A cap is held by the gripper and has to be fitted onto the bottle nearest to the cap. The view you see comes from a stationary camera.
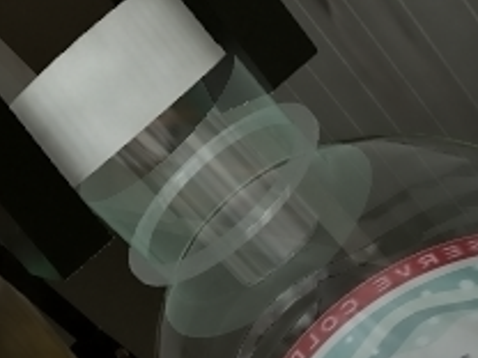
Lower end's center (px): [134, 132]
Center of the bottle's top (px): [213, 188]
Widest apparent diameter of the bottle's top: 239 px
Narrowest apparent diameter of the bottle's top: 90 px
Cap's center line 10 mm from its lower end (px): [79, 66]
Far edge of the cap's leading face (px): [131, 130]
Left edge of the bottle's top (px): [129, 269]
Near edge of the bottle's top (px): [249, 224]
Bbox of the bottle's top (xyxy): [127, 102, 311, 279]
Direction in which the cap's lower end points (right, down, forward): [0.65, 0.74, 0.16]
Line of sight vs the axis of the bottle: 67°
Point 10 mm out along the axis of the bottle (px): [159, 131]
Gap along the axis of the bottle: 11.3 mm
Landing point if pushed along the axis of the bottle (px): [195, 195]
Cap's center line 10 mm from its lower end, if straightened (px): [76, 71]
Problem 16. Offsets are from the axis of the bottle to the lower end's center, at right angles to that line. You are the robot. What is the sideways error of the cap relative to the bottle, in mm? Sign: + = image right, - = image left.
-2.2 mm
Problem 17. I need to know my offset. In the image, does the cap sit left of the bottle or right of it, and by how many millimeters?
Left of it, 2.2 mm
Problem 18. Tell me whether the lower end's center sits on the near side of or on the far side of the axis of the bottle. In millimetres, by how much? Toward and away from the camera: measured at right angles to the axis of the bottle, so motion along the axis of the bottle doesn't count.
Far side, 2.5 mm
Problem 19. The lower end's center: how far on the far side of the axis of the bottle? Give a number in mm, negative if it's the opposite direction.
2.5
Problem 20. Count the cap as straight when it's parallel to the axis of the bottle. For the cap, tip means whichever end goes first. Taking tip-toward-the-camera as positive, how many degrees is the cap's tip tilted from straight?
15 degrees
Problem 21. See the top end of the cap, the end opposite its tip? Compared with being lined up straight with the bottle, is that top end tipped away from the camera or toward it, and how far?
Away from the camera, 15 degrees.
